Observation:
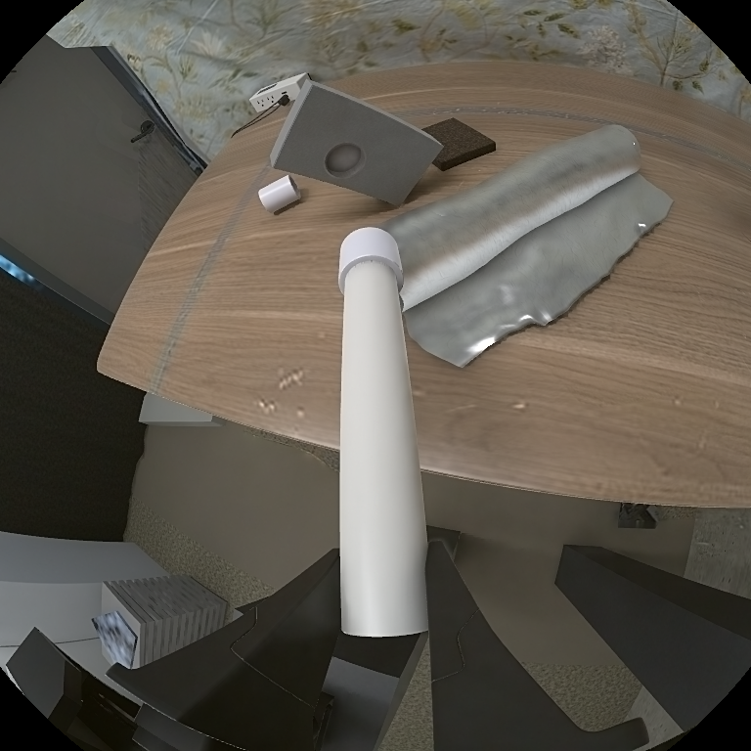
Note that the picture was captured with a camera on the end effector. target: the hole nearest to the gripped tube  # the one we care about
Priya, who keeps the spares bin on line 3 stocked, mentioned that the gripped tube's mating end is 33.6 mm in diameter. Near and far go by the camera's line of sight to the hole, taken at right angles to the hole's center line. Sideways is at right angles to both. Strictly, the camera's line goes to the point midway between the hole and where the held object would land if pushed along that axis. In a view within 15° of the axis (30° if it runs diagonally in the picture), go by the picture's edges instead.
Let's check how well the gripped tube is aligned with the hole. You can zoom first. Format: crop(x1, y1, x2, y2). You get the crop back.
crop(180, 50, 580, 450)
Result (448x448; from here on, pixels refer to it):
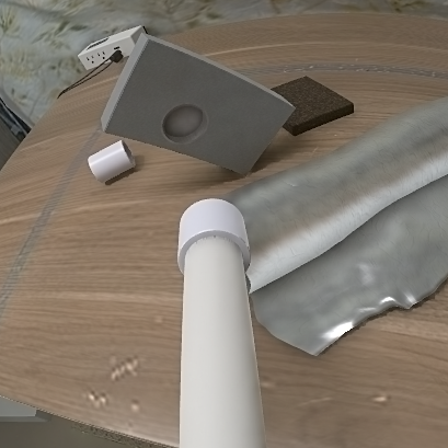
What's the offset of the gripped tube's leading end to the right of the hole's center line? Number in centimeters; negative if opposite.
-1.49
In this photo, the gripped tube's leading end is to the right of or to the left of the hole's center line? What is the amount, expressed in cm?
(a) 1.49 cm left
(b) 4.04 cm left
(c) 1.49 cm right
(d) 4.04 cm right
a
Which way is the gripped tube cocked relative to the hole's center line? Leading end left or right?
Right
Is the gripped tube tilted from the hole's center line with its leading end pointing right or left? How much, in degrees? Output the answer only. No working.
10° right
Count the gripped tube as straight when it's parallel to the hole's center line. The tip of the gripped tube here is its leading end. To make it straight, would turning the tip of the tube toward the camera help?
Yes
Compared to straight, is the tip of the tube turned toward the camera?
No
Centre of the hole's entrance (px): (184, 123)
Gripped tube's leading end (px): (212, 226)
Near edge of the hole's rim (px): (175, 106)
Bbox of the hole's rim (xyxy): [162, 104, 206, 143]
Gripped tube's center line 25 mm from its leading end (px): (213, 253)
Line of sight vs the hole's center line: 28°
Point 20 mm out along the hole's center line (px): (191, 134)
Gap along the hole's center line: 12.00 cm
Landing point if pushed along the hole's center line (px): (165, 129)
